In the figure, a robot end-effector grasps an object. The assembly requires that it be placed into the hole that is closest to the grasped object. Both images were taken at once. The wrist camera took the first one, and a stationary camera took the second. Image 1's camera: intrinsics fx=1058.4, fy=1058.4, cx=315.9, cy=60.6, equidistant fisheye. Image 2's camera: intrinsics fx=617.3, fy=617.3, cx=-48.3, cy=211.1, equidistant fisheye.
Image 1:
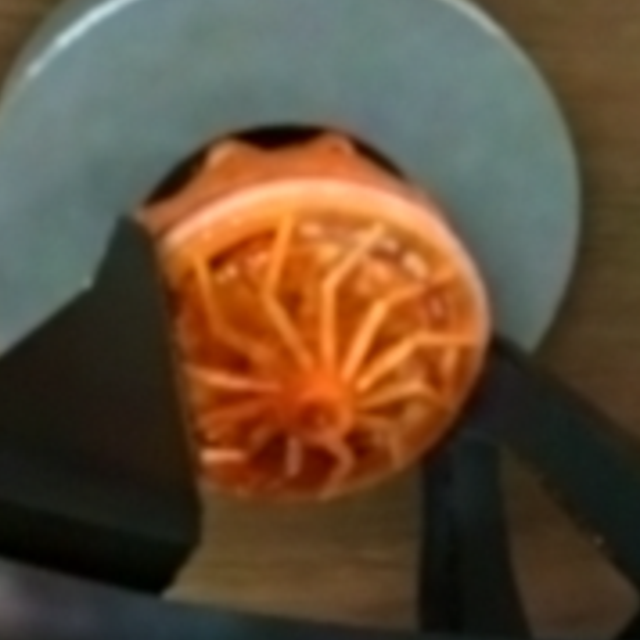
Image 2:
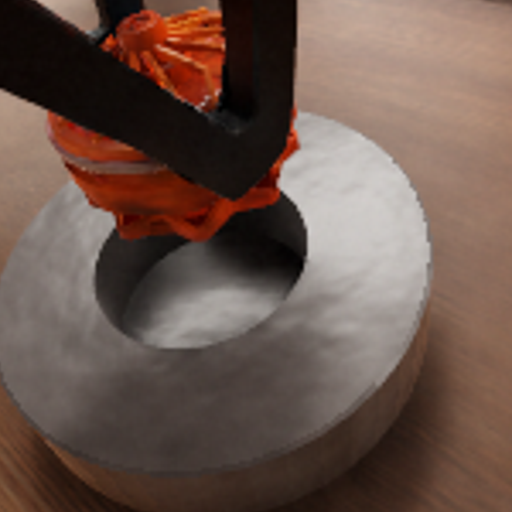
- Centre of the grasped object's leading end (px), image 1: (283, 276)
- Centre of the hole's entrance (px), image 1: (281, 263)
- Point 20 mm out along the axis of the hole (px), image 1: (296, 327)
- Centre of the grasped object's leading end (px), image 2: (191, 163)
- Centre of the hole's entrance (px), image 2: (197, 252)
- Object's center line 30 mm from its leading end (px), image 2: (148, 49)
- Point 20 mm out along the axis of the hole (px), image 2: (173, 191)
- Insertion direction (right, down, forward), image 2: [0.50, 0.69, 0.52]
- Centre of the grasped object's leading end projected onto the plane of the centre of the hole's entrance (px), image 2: (212, 223)
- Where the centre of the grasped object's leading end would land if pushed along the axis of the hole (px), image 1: (270, 217)

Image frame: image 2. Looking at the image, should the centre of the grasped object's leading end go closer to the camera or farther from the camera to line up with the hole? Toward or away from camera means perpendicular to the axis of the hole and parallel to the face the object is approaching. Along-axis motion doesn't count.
Closer

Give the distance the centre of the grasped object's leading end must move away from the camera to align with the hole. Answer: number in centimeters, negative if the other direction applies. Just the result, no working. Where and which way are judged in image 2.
-0.74

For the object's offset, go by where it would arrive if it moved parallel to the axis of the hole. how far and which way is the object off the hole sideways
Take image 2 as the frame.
5.8 mm right
